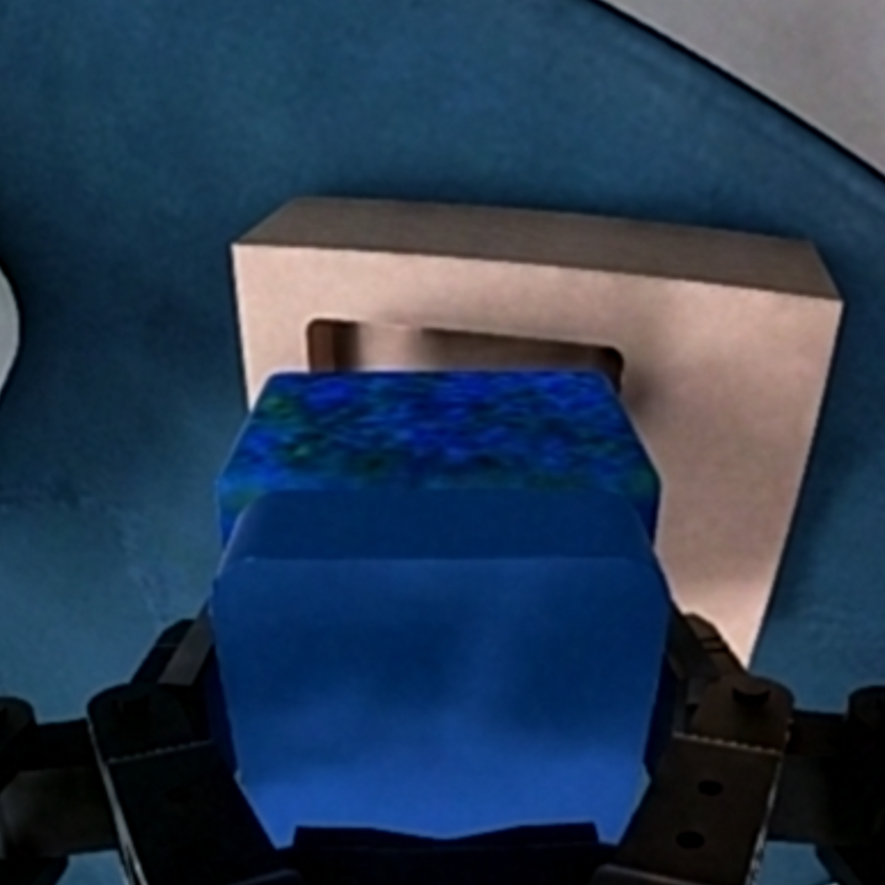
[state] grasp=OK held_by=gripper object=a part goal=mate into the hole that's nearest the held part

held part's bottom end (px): [437, 524]
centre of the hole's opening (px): [458, 469]
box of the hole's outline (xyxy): [304, 316, 626, 603]
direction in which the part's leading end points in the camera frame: [-0.01, -0.43, 0.90]
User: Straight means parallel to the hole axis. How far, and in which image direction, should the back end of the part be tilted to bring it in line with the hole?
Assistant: 10° to the left
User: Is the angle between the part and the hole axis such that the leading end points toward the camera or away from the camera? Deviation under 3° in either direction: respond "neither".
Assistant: away
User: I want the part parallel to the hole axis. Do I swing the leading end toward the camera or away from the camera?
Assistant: toward
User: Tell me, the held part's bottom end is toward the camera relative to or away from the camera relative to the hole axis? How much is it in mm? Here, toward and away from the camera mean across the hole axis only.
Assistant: away, 0.3 mm
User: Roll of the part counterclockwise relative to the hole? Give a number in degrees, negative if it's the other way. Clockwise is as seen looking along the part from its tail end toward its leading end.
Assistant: 1
